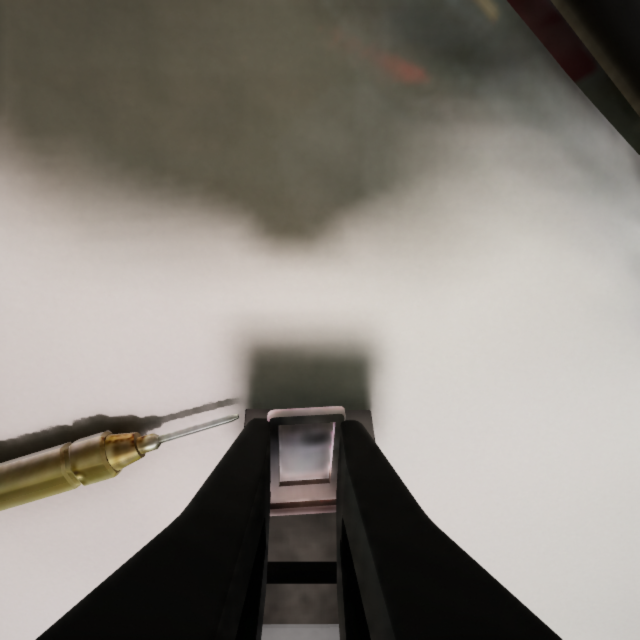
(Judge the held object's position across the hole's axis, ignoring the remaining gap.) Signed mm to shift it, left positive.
-2.0 mm
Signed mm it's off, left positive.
2.0 mm
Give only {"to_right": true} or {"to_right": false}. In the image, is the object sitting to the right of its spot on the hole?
{"to_right": false}
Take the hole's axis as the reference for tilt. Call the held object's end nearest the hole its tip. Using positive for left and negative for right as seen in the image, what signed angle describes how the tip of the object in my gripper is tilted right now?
-3°
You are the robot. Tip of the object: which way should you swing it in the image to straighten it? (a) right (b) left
b
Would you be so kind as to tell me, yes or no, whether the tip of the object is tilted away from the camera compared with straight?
Yes
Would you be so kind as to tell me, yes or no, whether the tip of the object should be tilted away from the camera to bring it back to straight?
No
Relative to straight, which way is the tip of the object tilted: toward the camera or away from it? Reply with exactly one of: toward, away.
away
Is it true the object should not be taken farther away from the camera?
No
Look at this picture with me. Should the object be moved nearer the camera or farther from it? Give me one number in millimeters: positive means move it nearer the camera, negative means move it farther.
-3.0 mm
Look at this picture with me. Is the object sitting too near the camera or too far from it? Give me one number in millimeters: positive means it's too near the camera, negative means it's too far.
+3.0 mm
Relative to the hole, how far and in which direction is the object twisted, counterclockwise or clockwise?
It's twisted 2° counterclockwise.
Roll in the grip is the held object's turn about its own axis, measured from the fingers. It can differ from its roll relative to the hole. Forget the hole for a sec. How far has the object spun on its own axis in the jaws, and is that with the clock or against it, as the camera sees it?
4 degrees against the clock
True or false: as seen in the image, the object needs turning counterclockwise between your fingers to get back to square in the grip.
False
